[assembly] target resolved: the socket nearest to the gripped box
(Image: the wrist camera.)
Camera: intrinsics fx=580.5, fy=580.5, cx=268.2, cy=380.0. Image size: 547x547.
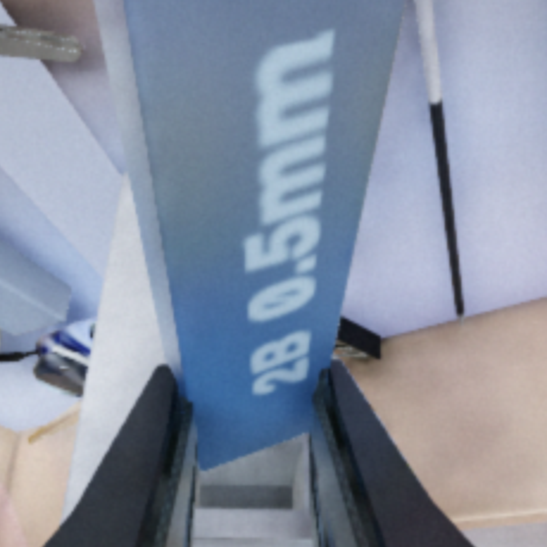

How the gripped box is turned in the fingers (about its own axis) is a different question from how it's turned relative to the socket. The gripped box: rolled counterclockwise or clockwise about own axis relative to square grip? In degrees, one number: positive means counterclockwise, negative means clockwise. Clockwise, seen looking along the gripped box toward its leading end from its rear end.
+22.1

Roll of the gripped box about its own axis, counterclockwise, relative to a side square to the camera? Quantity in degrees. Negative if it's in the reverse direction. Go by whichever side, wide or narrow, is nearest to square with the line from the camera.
+22.0

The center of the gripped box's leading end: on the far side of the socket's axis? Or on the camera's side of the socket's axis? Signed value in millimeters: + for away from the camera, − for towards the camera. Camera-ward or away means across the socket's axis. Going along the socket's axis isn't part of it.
+5.2

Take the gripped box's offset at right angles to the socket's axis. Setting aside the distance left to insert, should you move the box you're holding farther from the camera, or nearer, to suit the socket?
Nearer

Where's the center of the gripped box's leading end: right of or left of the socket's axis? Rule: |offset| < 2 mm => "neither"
neither

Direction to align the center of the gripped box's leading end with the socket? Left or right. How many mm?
Left, 0.3 mm

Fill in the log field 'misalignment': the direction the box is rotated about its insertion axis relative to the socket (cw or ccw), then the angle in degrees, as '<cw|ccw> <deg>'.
ccw 23.9

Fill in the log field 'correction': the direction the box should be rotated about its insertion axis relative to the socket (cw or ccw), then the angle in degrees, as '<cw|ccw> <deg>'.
cw 23.9

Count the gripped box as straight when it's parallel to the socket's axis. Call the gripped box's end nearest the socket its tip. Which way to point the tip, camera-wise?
Away from the camera.

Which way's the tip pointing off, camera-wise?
Toward the camera.

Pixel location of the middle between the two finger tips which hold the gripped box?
x=255, y=398

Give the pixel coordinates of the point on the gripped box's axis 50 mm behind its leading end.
x=246, y=199

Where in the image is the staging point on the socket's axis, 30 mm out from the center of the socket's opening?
x=244, y=411

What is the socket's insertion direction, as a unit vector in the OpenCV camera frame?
[-0.03, 0.46, 0.89]

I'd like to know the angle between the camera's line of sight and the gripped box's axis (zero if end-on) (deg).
29.8°

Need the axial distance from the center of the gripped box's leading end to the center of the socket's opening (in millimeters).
14.6 mm

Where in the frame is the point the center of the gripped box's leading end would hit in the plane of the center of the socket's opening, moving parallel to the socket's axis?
x=246, y=448

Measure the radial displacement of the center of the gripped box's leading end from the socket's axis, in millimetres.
5.2 mm
